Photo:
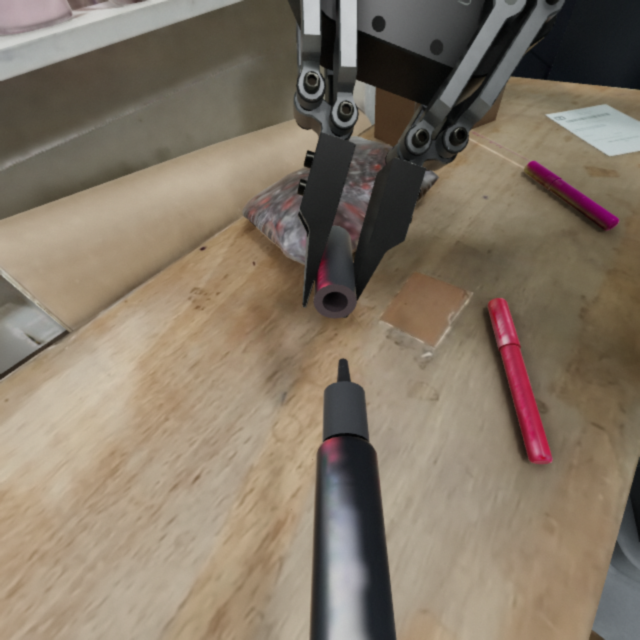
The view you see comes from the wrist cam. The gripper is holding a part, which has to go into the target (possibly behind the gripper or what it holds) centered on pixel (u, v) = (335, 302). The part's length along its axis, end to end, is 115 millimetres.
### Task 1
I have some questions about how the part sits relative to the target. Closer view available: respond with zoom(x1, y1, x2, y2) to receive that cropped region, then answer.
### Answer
zoom(220, 270, 430, 480)
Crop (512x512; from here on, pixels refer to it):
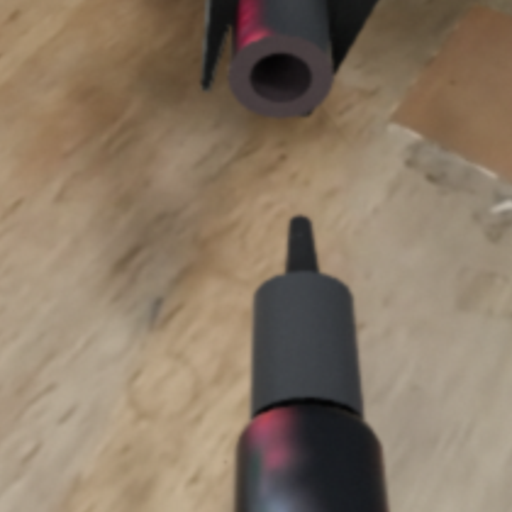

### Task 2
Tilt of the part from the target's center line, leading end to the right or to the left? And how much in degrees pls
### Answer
0 degrees

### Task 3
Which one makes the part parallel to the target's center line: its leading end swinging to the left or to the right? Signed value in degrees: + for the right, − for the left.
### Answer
0

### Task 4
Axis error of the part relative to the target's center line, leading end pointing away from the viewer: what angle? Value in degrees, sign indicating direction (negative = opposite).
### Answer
0

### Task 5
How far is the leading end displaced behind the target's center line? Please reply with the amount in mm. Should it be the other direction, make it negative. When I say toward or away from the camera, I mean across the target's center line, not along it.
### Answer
5.8

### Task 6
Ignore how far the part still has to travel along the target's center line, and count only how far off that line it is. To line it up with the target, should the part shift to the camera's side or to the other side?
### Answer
the camera's side

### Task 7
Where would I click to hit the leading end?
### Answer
[300, 221]

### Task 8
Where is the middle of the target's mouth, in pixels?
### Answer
[280, 78]

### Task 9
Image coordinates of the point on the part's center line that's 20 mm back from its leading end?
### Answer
[304, 361]

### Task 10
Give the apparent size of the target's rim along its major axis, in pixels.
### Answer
62

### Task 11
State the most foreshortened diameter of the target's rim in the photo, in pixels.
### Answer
49

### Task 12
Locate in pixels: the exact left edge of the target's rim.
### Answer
[249, 79]

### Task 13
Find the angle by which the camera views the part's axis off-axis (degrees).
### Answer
49

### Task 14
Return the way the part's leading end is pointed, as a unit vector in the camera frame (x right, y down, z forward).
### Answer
[0.03, -0.66, 0.75]

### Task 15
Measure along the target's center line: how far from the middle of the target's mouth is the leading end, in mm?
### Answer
22.5 mm

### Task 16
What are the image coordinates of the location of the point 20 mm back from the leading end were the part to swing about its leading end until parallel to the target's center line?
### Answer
[304, 361]
